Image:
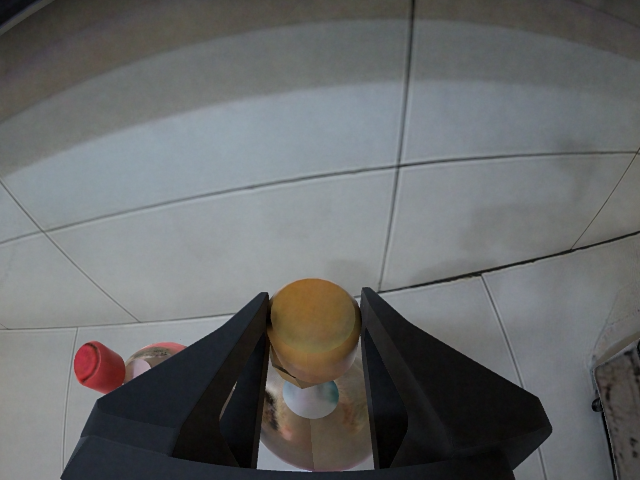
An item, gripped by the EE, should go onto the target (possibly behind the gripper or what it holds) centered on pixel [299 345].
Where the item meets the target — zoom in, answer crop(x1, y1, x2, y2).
crop(240, 240, 410, 410)
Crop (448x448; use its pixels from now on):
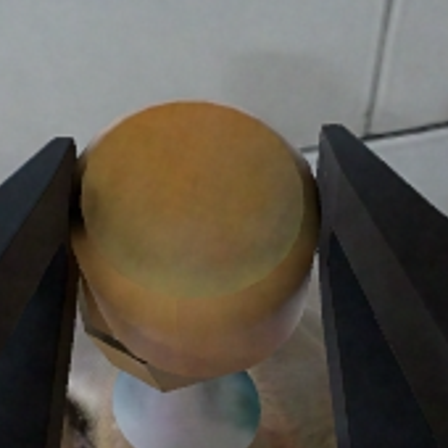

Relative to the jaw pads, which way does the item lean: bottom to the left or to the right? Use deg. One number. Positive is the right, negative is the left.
-2

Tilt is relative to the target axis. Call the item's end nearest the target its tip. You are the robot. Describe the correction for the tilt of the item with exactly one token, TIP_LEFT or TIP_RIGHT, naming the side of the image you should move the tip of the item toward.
TIP_RIGHT

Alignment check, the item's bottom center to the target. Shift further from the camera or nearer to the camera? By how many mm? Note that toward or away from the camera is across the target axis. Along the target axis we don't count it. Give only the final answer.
further, 3.1 mm

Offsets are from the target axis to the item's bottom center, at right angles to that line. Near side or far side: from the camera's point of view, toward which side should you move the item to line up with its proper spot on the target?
Far side

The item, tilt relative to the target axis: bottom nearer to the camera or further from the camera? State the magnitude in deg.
nearer, 1°

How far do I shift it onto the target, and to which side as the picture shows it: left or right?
6.9 mm to the left

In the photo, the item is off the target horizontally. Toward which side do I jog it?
The left side
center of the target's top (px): (155, 278)
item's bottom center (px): (200, 275)
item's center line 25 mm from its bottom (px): (204, 207)
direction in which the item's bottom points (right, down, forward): [-0.03, 0.64, 0.77]
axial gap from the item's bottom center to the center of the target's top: 3.4 mm
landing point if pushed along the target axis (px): (202, 282)
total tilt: 6°
